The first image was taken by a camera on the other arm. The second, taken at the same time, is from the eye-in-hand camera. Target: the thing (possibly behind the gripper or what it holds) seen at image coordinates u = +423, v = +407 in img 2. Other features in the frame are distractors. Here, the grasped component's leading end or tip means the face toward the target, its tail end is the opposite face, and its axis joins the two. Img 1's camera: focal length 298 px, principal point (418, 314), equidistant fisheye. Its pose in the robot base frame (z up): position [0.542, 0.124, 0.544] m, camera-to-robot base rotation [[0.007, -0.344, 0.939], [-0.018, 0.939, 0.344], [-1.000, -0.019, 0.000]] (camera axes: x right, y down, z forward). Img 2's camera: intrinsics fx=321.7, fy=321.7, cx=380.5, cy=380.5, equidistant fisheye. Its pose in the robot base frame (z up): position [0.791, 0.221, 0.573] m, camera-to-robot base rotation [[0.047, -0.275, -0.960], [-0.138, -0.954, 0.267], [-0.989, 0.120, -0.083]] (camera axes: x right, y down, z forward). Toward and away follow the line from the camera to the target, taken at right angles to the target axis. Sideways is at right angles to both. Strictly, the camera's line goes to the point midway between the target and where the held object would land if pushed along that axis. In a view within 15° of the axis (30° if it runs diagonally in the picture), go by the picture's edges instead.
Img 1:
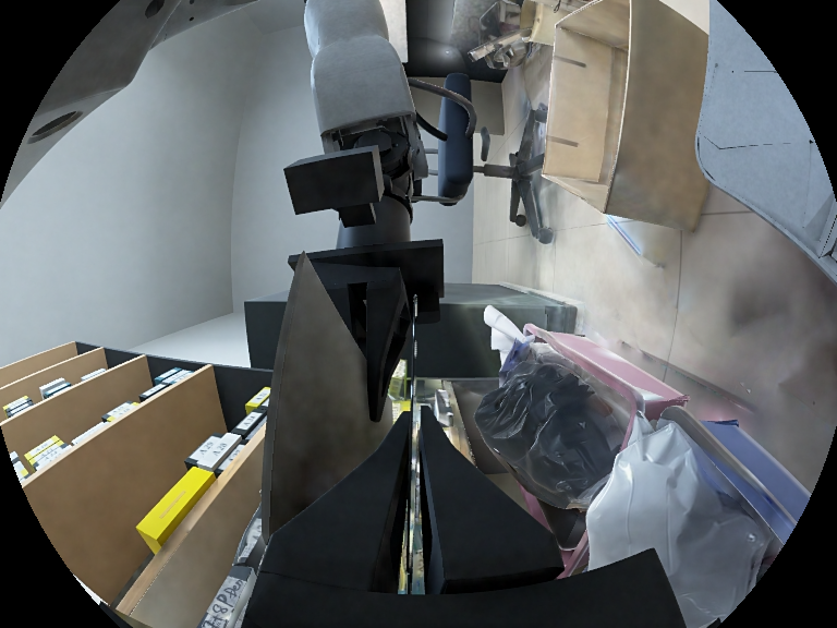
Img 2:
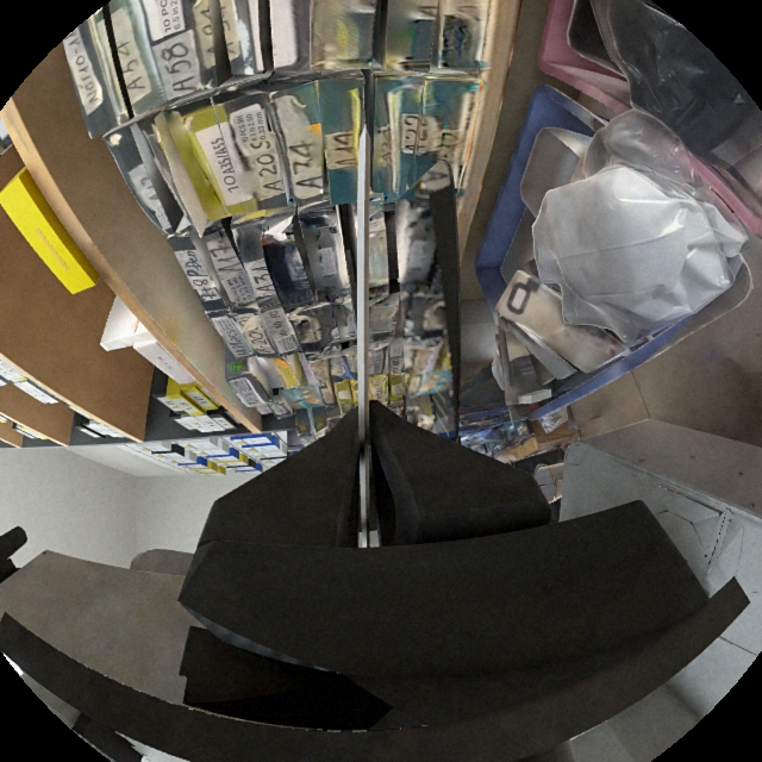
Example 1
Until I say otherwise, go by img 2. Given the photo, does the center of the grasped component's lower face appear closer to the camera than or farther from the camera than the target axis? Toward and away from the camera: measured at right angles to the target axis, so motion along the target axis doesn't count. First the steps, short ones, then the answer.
Img 2: leading end at (366, 429), target at (423, 407)
Img 1: leading end at (366, 433), target at (413, 452)
Let g be the gap along the axis, d the offset away from img 2's camera, and s the offset downward in img 2
s ≈ 6.0 mm
In img 2 it looks 23.7 mm out along the axis: 0.98 g + 0.2 d = 23.7
In img 1 it looks -9.5 mm across the axis (down is positive): 0.82 d - 0.57 s = -9.5
Solving: g = 25.7 mm, d = -7.4 mm
=> Closer
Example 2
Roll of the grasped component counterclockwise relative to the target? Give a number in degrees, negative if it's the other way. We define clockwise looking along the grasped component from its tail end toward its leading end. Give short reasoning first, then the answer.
Across its leading end, its midline runs from (367, 176) to (368, 566)
Matched to the target, that would run from (367, 177) to (368, 567)
So it's rolled about 0°
=> 0
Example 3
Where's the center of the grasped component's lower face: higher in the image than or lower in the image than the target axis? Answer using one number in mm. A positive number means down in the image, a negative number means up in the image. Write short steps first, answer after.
Leading end at (366, 429), target at (423, 407)
Gap along the axis ≈ 25.7 mm
Pushed straight on, it lands at (428, 420)
Its miss has a component of 14.2 px down in the image
Scale that way ≈ 2.37 px/mm
Offset = 14.2 / 2.37 = 6.0 mm
=> +6.0
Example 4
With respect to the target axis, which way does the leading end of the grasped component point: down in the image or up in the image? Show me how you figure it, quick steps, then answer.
Leading end at (366, 429)
10 mm back along its center line: (341, 429)
If it were straight, that would be at (341, 432)
The difference has a component of 2.7 px up in the image
At about 2.49 px/mm, that's 2.7 / 2.49 = 1.1 mm
Its tail end leans asin(1.1 / 10) = 6° that way, so its leading end points down in the image
=> Down
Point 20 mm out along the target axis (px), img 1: (376, 451)
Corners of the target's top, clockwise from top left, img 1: (414, 281), (415, 413), (413, 512), (407, 585)
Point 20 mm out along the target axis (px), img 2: (377, 413)
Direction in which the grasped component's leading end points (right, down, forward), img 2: [1.00, -0.01, 0.07]
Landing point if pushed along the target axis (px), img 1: (413, 435)
